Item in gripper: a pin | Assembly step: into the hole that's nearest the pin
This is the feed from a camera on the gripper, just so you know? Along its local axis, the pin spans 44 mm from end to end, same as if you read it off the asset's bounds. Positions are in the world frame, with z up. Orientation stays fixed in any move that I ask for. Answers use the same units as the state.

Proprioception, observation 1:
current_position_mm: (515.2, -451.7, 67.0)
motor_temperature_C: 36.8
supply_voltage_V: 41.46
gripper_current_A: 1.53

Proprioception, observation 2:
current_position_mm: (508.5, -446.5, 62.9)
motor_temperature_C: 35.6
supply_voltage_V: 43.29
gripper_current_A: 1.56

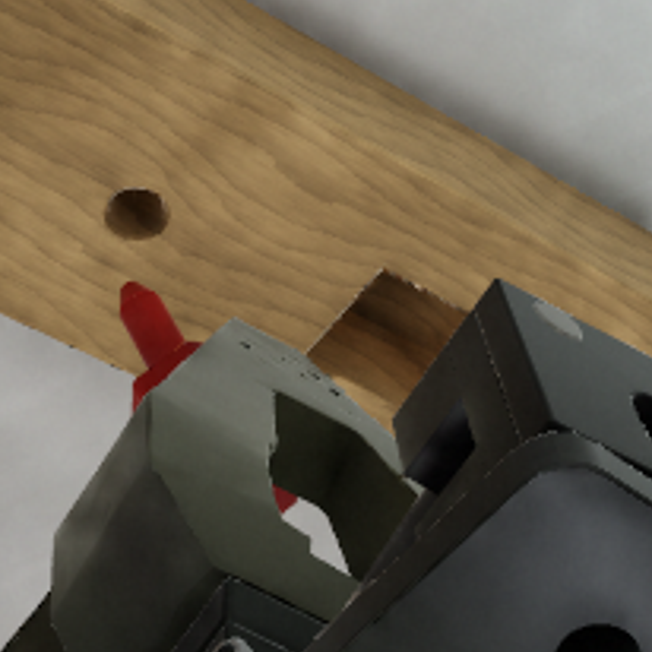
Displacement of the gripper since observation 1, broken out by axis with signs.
(-6.7, 5.2, -4.1)
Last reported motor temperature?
35.6 C
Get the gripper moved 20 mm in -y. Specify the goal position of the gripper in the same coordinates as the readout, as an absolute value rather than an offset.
(508.5, -466.5, 62.9)
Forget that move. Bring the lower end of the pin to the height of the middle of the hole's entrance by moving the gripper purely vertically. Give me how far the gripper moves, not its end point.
(0.0, 0.0, -13.1)
